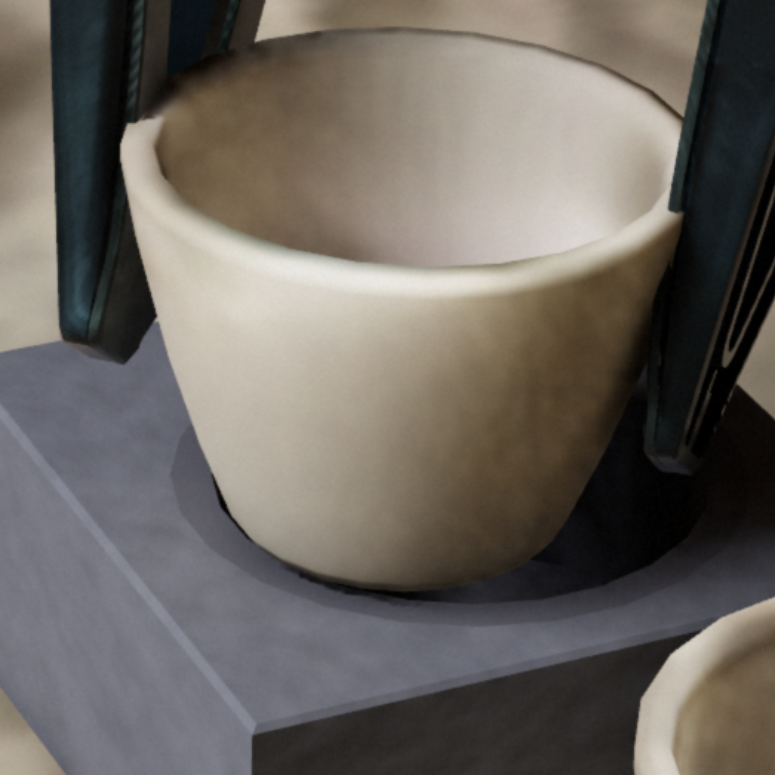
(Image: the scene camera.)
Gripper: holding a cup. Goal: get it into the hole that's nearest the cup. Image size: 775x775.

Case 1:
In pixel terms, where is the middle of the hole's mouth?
(461, 474)
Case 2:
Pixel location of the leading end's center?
(397, 508)
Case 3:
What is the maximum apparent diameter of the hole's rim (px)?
497 px
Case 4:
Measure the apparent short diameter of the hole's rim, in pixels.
248 px
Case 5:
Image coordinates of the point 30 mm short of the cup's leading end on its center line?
(410, 234)
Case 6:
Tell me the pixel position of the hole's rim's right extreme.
(709, 482)
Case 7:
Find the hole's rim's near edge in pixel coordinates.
(457, 604)
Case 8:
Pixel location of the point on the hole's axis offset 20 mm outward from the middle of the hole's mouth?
(467, 296)
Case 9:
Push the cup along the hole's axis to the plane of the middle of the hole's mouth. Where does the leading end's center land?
(396, 519)
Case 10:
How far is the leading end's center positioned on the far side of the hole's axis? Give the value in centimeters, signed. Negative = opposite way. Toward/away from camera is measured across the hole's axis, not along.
-0.92
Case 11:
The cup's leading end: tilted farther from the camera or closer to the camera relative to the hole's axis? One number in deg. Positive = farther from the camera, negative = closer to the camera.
0
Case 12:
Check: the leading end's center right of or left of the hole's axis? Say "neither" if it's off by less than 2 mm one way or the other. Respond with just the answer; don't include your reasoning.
Left
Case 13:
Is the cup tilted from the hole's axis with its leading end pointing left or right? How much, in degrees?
Left, 1 deg
